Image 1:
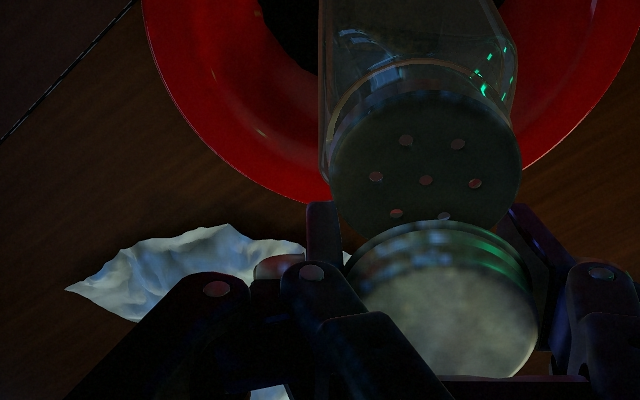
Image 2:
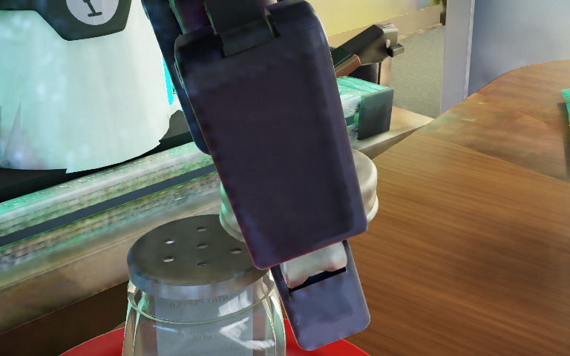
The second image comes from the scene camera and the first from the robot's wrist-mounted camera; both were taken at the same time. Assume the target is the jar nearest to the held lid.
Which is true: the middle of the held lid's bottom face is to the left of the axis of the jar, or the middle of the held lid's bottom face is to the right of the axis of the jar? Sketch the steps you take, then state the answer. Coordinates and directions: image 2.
Leading end at (299, 209), jar at (202, 245)
Gap along the axis ≈ 5.7 mm
Pushed straight on, it lands at (299, 226)
Its miss has a component of 97.8 px to the right
Scale that way ≈ 3.45 px/mm
Offset = 97.8 / 3.45 = 28.3 mm
So: Right
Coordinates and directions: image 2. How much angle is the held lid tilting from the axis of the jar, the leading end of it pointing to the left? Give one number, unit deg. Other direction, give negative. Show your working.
Leading end at (299, 209)
10 mm back along its center line: (297, 178)
If it were straight, that would be at (298, 178)
The difference has a component of 1.0 px to the left
At about 3.47 px/mm, that's 1.0 / 3.47 = 0.3 mm
Its back end leans asin(0.3 / 10) = 2° that way, so its leading end points to the right
So: -2
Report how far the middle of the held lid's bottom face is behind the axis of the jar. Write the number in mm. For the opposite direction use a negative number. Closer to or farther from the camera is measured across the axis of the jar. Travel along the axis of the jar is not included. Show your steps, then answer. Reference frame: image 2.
Image 2: leading end at (299, 209), jar at (202, 245)
Image 1: leading end at (433, 298), jar at (425, 182)
Let g be the gap along the axis, d the offset away from image 2's camera, and s the offset to the right in image 2
s ≈ 28.3 mm
In image 2 it looks 8.1 mm out along the axis: 0.88 g + 0.48 d - 0.03 s = 8.1
In image 1 it looks -5.2 mm across the axis (right is positive): 0.89 d - 0.45 s = -5.2
Solving: g = 5.6 mm, d = 8.5 mm
So: 8.5
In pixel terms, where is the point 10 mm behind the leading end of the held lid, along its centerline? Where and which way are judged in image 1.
(440, 331)
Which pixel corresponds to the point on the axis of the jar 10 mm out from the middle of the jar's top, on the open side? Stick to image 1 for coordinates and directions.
(433, 212)
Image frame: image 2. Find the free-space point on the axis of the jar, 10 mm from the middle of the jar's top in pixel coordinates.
(200, 213)
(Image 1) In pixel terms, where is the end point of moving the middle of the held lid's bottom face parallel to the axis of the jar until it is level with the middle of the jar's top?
(429, 280)
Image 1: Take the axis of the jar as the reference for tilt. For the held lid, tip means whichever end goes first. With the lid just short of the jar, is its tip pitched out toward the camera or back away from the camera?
Back away from the camera
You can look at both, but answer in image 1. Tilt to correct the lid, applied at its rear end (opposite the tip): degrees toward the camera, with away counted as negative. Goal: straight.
-2°
